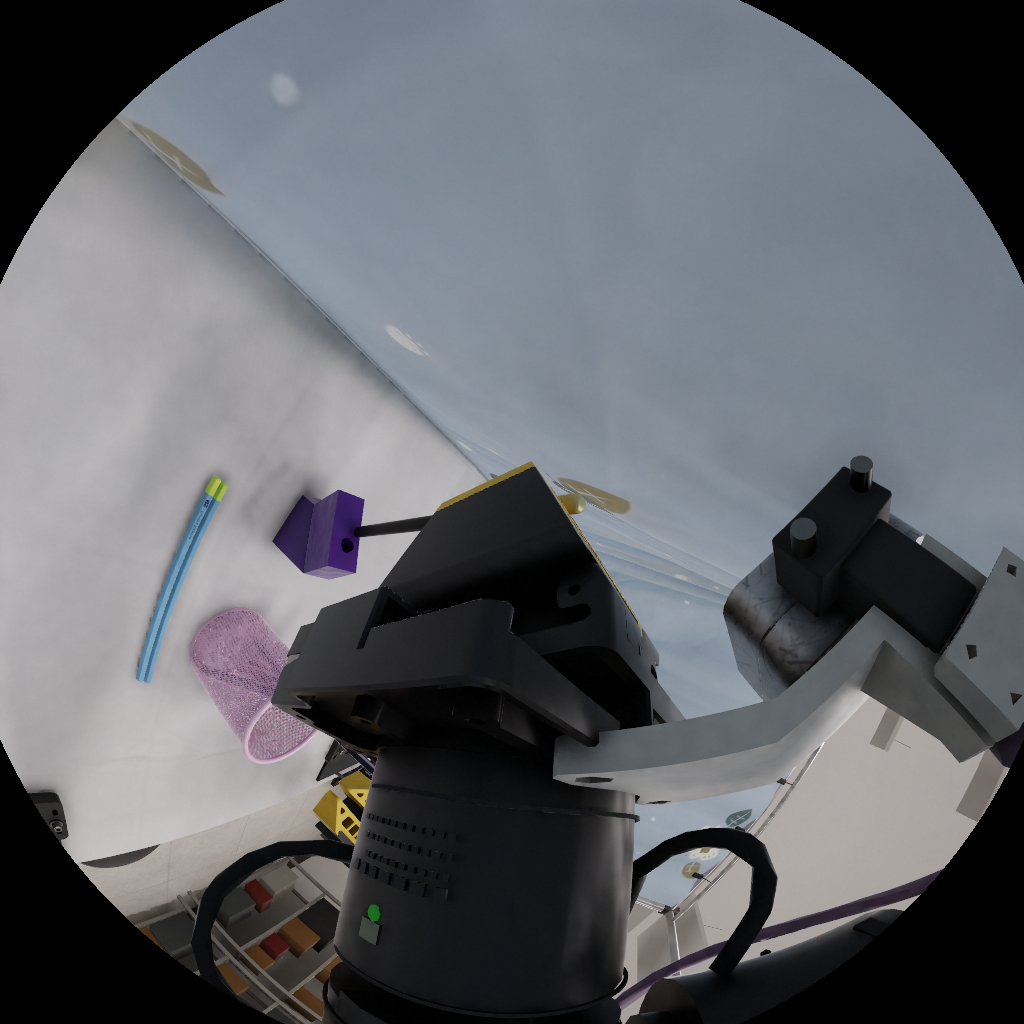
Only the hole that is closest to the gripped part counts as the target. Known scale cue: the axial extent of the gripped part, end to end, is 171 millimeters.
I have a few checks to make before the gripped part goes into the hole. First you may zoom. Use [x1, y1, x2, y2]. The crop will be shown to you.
[310, 480, 410, 580]
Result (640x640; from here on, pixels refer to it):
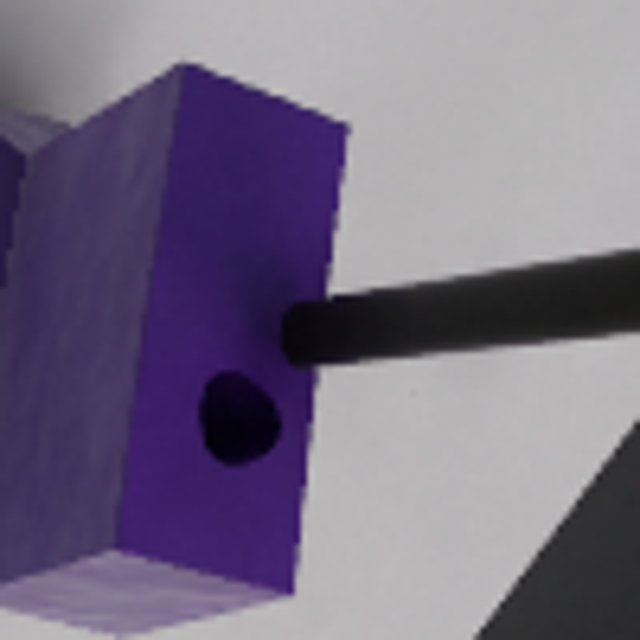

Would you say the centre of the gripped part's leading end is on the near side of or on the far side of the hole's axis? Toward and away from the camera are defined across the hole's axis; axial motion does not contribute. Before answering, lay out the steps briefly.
Leading end at (308, 335), hole at (238, 419)
Gap along the axis ≈ 3.7 mm
Pushed straight in, it lands at (290, 342)
Its miss has a component of 75.8 px to the far side
Scale that way ≈ 7.86 px/mm
Offset = 75.8 / 7.86 = 9.6 mm
Answer: Far side

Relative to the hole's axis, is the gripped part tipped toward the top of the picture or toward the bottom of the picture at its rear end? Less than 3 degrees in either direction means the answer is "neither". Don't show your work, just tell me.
Down

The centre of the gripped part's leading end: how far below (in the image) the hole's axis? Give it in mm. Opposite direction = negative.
-5.5

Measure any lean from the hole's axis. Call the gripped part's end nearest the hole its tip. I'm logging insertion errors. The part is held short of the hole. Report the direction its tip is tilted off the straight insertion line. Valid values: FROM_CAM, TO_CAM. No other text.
FROM_CAM

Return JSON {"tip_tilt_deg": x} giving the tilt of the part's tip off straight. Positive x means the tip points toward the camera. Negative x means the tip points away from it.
{"tip_tilt_deg": -10}

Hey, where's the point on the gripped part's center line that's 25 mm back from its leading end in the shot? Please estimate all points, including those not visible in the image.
(417, 321)

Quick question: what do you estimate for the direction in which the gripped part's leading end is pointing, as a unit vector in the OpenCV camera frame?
[-0.74, 0.10, 0.67]

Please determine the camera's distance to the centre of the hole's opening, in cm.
26.1 cm

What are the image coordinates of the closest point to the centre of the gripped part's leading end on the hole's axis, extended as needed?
(255, 412)
